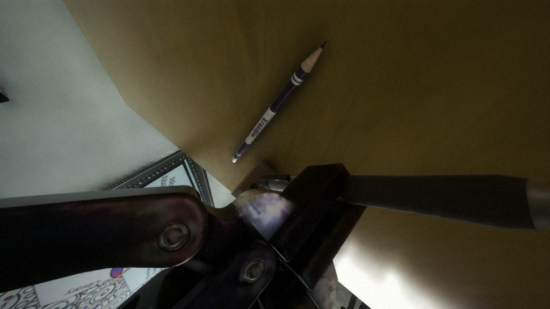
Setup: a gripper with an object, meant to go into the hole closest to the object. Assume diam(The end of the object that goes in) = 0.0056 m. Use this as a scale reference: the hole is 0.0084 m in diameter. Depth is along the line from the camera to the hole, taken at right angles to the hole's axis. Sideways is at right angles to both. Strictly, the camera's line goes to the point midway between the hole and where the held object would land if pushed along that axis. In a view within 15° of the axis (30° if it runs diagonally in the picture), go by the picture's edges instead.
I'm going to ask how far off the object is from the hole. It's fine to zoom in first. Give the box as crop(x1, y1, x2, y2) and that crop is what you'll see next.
crop(210, 140, 310, 240)
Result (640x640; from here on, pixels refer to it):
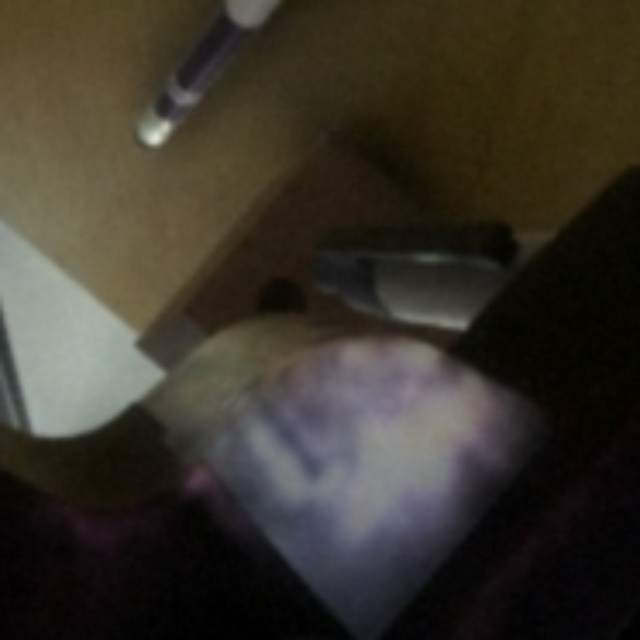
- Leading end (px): [328, 269]
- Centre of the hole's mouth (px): [281, 304]
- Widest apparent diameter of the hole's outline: 54 px
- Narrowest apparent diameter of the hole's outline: 49 px
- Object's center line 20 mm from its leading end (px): [397, 274]
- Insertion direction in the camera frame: [-0.46, 0.36, 0.81]
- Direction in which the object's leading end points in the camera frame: [-0.46, 0.12, 0.88]
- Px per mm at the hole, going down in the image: 6.4
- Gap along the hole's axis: 33.7 mm
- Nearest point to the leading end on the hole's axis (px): [372, 252]
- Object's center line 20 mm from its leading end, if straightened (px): [397, 229]
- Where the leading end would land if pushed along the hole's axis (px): [242, 319]
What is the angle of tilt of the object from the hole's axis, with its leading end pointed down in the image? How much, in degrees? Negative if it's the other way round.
-13
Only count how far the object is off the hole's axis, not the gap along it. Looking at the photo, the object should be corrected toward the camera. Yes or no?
No
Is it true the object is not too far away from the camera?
Yes
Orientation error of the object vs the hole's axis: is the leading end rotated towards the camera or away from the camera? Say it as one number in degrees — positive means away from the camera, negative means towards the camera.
+7
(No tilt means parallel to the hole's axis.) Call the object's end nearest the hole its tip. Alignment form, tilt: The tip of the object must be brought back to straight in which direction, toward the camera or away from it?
The tip must be brought back 7° toward the camera.
